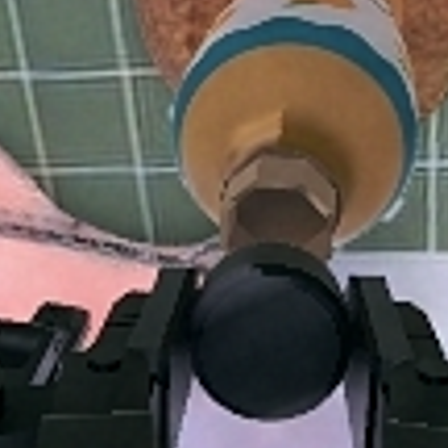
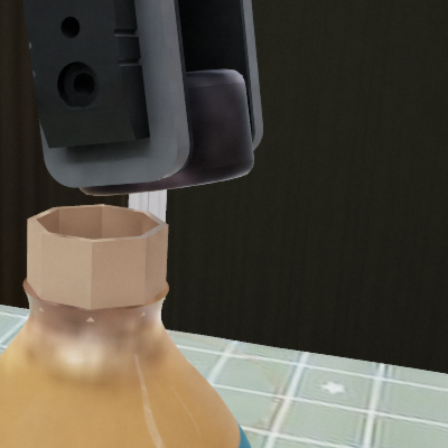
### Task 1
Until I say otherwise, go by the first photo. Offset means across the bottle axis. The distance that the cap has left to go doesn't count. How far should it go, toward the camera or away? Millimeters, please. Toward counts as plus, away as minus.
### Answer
+13 mm
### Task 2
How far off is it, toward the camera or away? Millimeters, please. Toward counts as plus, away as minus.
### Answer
-13 mm
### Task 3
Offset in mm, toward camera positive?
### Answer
-13 mm
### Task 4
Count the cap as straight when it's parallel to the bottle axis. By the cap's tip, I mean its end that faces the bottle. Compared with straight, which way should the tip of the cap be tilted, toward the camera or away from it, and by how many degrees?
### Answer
Toward the camera, 14°
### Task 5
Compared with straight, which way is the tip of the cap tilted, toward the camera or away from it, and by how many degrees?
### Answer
Away from the camera, 14°
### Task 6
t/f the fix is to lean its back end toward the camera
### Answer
false
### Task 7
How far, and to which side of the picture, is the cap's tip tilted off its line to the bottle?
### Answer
3° to the left
